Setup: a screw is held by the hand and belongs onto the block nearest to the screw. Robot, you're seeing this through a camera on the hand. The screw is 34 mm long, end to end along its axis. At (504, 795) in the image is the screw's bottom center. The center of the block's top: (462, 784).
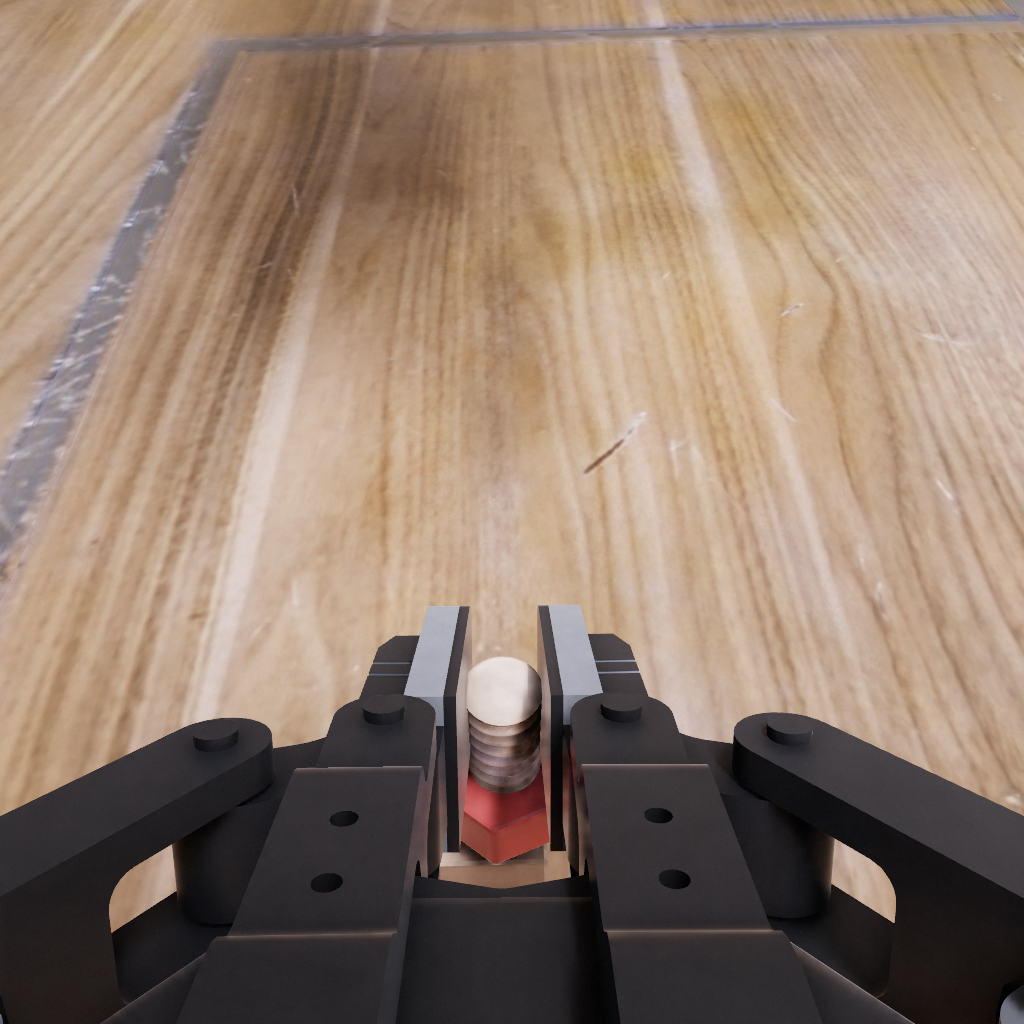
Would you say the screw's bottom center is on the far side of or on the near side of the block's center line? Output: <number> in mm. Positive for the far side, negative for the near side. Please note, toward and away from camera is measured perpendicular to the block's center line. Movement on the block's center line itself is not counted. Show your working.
Bottom at (504, 795), block at (462, 784)
Gap along the axis ≈ 4.2 mm
Pushed straight on, it lands at (505, 807)
Its miss has a component of 27.7 px to the near side
Scale that way ≈ 5.12 px/mm
Offset = 27.7 / 5.12 = 5.4 mm
So: -5.4
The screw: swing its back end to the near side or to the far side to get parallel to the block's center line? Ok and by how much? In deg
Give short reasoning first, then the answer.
If it were straight, the screw would be seen about 28° from end-on
It's seen about 27° from end-on
Its back end leans 28 - 27 = 1° to the near side, so its bottom points to the far side
So: Far side, 1°
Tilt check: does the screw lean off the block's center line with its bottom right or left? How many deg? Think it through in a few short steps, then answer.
Bottom at (504, 795)
30 mm back along its center line: (502, 700)
If it were straight, that would be at (497, 699)
The difference has a component of 5.2 px right
At about 6.58 px/mm, that's 5.2 / 6.58 = 0.8 mm
Its back end leans asin(0.8 / 30) = 2° that way, so its bottom points left
So: Left, 2°
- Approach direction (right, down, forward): [0.03, 0.70, 0.71]
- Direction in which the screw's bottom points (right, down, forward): [0.00, 0.69, 0.72]
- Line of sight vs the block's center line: 29°
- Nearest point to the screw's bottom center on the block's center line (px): (460, 772)
